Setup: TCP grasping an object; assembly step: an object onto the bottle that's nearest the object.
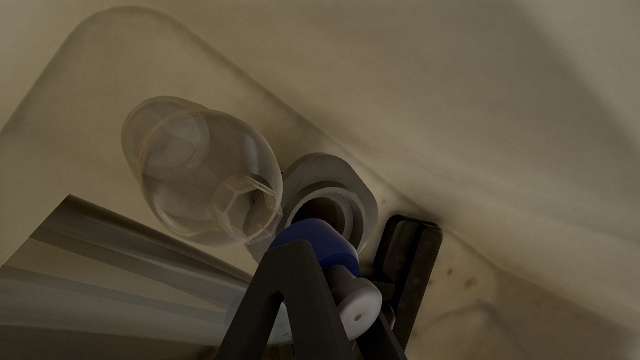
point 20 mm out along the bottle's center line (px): (276, 233)

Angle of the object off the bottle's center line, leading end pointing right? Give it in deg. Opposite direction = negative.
-7
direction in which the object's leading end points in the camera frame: [-0.54, -0.44, 0.72]
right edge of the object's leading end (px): (334, 244)

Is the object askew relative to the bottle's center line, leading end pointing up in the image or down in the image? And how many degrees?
up, 14°

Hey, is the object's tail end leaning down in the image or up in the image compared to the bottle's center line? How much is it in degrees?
down, 14°
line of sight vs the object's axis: 49°

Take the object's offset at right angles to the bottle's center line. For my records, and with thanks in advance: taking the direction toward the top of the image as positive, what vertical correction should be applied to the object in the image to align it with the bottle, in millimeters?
+9.4 mm

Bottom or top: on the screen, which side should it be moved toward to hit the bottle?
top
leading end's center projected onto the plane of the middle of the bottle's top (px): (279, 236)
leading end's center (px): (300, 254)
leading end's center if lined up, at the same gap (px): (273, 231)
